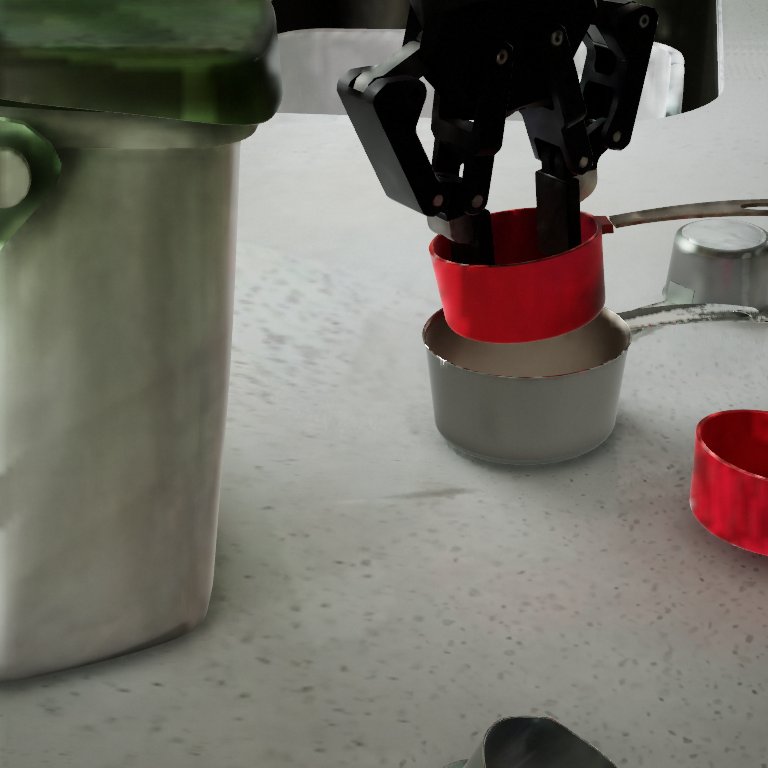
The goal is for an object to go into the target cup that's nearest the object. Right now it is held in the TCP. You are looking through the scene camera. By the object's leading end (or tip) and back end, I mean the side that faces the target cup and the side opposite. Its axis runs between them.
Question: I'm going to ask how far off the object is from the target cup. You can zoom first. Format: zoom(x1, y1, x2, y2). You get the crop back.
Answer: zoom(300, 70, 700, 470)
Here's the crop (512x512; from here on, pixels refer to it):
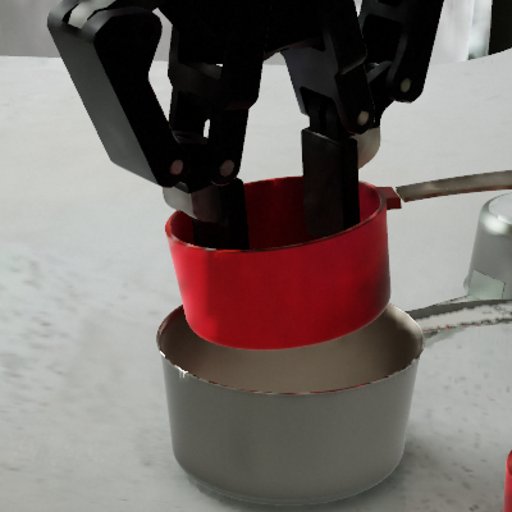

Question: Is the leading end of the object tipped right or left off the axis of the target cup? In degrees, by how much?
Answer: Right, 8 degrees

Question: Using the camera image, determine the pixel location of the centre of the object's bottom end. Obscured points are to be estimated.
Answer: [289, 314]

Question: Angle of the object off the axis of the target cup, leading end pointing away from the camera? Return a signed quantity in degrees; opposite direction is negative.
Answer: -4

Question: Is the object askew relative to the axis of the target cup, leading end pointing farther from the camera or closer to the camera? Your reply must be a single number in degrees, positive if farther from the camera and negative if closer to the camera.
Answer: -4

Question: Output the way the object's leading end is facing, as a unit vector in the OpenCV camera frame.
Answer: [0.15, 0.91, 0.39]

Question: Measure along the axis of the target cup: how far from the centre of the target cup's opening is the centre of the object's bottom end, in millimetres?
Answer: 7.6 mm

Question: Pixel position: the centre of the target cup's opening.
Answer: [290, 336]

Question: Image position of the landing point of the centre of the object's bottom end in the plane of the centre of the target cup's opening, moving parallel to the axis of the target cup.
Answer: [289, 334]

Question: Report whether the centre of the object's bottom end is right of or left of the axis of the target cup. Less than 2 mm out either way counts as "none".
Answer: none

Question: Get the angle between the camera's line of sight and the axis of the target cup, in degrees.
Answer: 64 degrees
